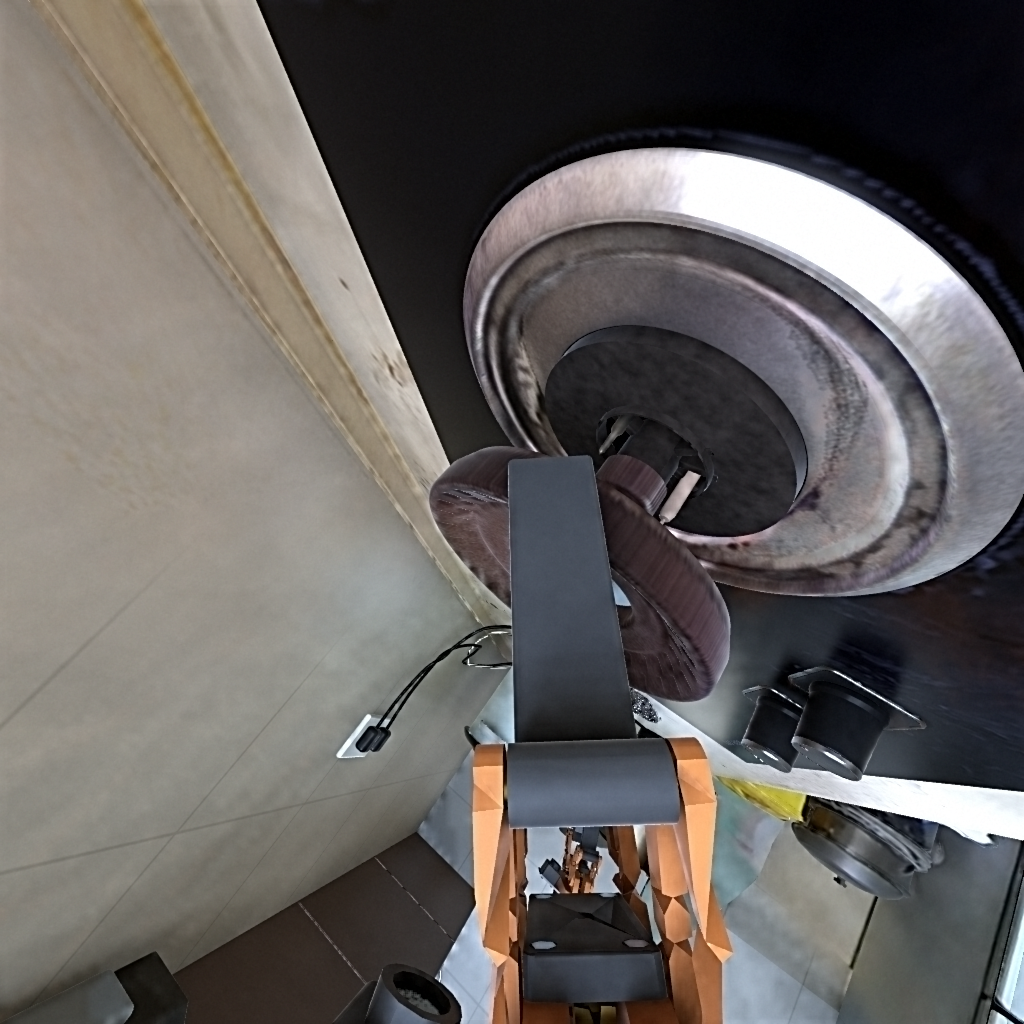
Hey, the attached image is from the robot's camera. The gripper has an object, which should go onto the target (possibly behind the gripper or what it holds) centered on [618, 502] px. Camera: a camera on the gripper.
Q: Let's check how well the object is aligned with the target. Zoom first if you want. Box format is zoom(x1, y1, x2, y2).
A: zoom(440, 360, 810, 730)
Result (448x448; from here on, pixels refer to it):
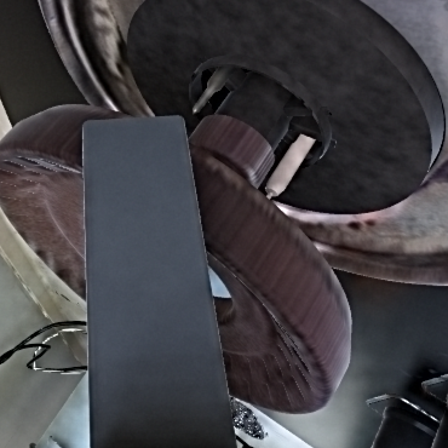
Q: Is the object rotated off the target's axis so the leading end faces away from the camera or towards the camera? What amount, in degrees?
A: 4° away
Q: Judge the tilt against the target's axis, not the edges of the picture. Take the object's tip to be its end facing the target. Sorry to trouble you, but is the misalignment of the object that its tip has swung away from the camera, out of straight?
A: Yes
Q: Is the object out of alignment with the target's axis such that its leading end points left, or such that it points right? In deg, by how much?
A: 1° right
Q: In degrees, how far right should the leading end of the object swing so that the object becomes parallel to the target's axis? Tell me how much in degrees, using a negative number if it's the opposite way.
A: -1
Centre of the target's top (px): (216, 172)
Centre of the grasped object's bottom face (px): (168, 242)
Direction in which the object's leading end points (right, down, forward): [0.60, -0.71, 0.37]
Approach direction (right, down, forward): [0.59, -0.75, 0.31]
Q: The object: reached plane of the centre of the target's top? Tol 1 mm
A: No
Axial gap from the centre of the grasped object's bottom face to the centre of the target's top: 30.1 mm
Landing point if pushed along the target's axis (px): (216, 172)
